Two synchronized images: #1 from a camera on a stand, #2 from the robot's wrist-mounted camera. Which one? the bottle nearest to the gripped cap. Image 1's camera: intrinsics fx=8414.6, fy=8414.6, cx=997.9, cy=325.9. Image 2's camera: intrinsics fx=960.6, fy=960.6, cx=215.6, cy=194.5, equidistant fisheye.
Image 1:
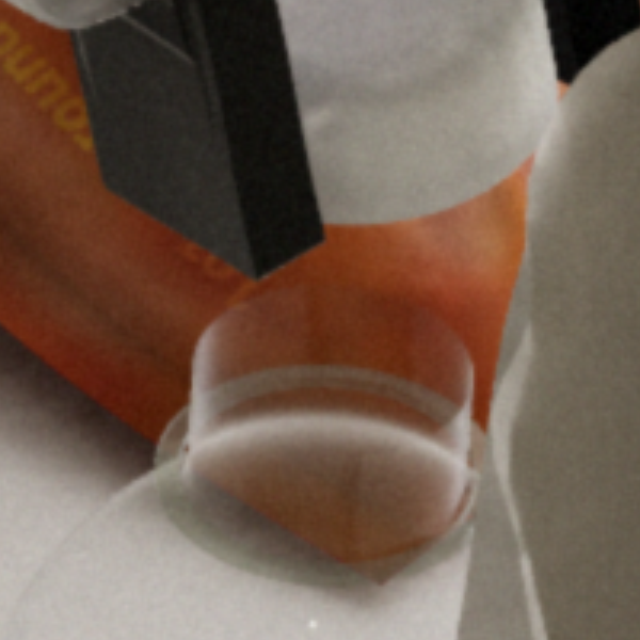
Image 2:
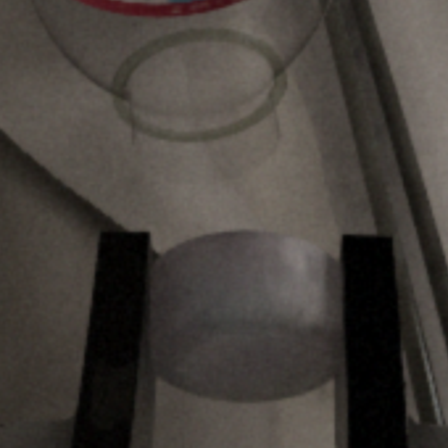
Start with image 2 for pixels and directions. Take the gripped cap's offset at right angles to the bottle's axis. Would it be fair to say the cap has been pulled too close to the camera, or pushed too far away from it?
pushed
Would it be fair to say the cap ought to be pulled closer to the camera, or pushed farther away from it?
pulled
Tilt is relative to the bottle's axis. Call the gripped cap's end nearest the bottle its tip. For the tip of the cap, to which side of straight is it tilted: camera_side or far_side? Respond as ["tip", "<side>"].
["tip", "far_side"]
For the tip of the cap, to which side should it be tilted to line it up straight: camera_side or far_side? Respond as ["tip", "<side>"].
["tip", "camera_side"]
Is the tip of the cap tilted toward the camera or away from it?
away
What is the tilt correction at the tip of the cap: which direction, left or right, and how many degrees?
Left, 7.9°
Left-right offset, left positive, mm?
-2.6 mm
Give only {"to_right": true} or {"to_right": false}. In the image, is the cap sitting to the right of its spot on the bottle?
{"to_right": true}
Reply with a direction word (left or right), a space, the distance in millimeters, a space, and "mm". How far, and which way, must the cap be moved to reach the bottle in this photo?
left 2.6 mm
